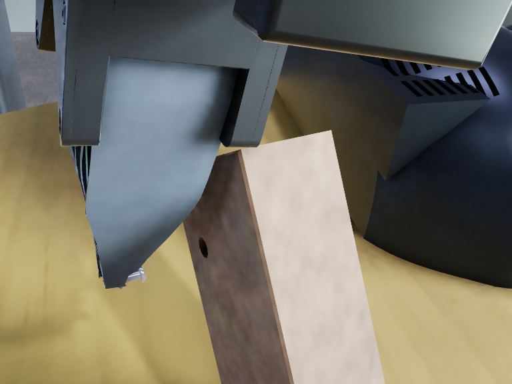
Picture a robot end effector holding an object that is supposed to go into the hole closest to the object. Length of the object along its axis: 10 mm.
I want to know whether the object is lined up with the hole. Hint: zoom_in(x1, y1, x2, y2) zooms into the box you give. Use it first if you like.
zoom_in(100, 220, 220, 340)
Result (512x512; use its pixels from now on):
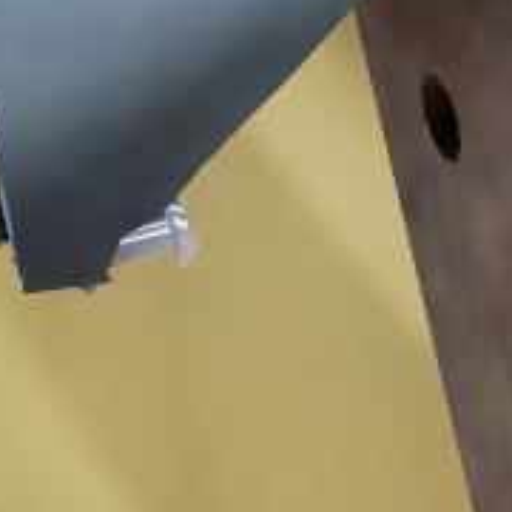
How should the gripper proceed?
Move the object 2 mm toward the top of the picture and 10 mm toward the viewer. Then slide it straight in.
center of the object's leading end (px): (192, 221)
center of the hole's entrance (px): (440, 118)
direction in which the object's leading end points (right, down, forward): [0.86, -0.21, 0.46]
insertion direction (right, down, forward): [0.86, -0.23, 0.46]
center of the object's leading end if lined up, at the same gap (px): (218, 186)
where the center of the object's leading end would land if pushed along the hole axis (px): (402, 156)
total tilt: 1°
